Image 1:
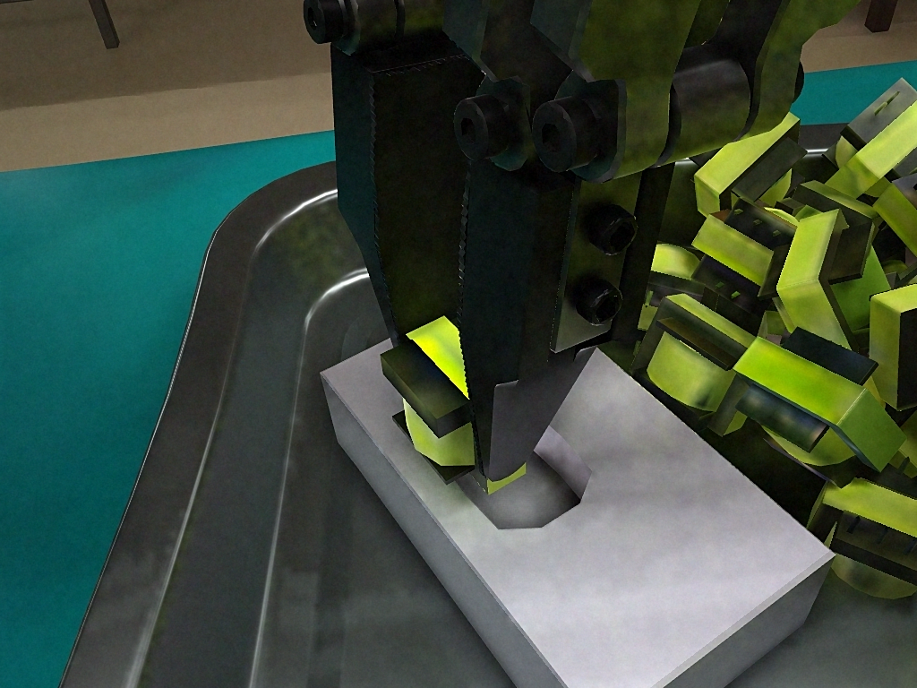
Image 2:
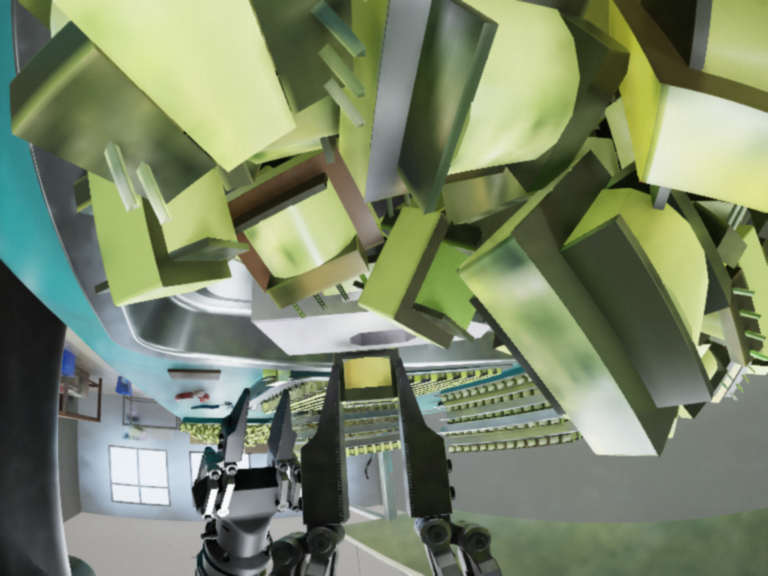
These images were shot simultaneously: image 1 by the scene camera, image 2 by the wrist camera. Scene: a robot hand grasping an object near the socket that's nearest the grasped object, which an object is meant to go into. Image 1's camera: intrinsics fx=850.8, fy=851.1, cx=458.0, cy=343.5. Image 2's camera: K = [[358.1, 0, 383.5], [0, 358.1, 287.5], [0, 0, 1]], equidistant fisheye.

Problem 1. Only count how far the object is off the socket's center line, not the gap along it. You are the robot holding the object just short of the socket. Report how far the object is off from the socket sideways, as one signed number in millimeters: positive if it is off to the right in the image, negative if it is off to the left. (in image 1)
-8 mm
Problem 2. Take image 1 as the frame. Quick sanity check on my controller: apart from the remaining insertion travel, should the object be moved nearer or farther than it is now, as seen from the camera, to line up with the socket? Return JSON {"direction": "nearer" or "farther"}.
{"direction": "nearer"}
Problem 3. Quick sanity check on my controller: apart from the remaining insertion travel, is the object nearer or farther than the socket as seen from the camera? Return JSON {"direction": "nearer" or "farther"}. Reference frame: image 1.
{"direction": "farther"}
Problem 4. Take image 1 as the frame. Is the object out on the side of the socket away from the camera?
Yes
